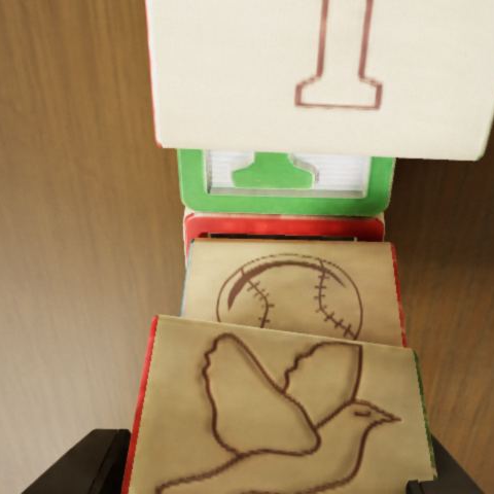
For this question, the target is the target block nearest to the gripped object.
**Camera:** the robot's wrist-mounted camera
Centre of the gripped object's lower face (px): (265, 407)
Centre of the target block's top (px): (287, 132)
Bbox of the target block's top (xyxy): [165, 27, 417, 219]
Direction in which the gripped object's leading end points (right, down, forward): [0.01, -0.63, 0.77]
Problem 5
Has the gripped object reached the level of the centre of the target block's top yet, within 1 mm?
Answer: No
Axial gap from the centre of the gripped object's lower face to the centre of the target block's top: 30.5 mm
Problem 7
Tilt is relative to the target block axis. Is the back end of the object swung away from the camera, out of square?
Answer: No
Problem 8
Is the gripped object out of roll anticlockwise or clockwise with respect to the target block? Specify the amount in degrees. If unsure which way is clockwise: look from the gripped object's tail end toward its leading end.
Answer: Clockwise, 8.7°
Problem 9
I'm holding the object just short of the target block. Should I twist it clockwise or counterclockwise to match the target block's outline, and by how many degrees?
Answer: Counterclockwise, 8.7 degrees.
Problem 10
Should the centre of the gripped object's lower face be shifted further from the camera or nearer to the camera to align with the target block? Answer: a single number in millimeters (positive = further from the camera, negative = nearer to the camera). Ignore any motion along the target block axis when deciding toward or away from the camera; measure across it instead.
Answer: -19.6
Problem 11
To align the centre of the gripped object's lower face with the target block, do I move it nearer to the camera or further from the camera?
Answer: Nearer
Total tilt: 4.8°
